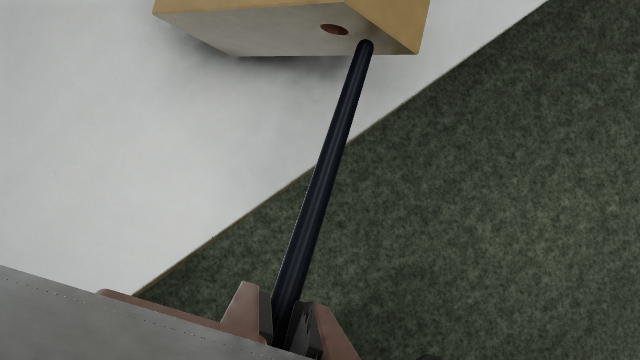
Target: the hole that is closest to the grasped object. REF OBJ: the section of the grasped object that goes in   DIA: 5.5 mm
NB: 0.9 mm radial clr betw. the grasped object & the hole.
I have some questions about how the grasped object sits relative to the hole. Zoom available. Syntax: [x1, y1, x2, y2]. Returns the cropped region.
[260, 0, 430, 170]
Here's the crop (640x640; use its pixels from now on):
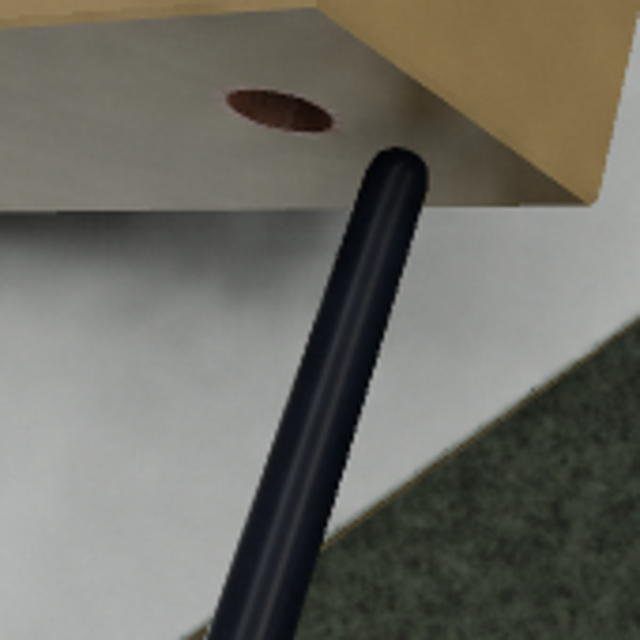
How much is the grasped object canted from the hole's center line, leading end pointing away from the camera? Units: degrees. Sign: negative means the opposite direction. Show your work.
Leading end at (406, 150)
30 mm back along its center line: (269, 578)
If it were straight, that would be at (306, 586)
The difference has a component of 2.0 px away from the camera
At about 2.39 px/mm, that's 2.0 / 2.39 = 0.8 mm
Its tail end leans asin(0.8 / 30) = 2° that way, so its leading end points towards the camera
=> -2
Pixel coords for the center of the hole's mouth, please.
(280, 111)
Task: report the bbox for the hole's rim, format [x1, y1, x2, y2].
[226, 89, 333, 132]
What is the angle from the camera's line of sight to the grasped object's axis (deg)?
73
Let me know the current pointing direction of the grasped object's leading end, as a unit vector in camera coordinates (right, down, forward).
[0.30, -0.95, 0.09]
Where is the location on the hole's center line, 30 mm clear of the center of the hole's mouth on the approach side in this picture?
(178, 544)
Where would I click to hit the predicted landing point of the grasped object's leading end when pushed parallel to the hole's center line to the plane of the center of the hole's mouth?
(408, 139)
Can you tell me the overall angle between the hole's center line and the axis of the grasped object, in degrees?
5
